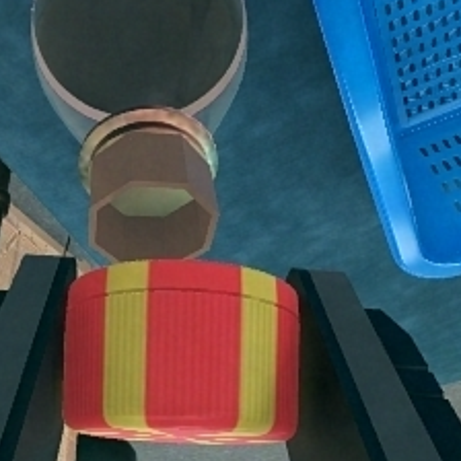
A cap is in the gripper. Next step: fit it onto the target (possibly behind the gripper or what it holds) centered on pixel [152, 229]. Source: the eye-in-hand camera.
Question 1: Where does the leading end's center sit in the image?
[181, 298]
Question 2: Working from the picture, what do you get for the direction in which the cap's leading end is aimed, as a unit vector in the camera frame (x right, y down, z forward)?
[0.04, -0.90, 0.44]
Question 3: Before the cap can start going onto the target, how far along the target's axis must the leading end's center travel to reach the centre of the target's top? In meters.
0.026 m
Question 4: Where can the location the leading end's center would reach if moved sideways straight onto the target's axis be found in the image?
[159, 349]
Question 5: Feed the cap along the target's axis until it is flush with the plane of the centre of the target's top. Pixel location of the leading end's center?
[168, 177]
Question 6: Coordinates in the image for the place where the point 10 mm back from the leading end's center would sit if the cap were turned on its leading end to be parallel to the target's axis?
[188, 362]
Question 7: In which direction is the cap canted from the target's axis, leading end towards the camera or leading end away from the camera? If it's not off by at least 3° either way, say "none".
Towards
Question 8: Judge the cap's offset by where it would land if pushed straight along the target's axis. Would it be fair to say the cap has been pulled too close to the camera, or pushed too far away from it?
pulled
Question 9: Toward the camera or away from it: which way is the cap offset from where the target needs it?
Toward
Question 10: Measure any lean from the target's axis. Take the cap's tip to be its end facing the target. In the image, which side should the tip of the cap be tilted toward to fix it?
Left
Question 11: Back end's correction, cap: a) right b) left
a
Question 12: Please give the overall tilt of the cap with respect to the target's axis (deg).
20.6°
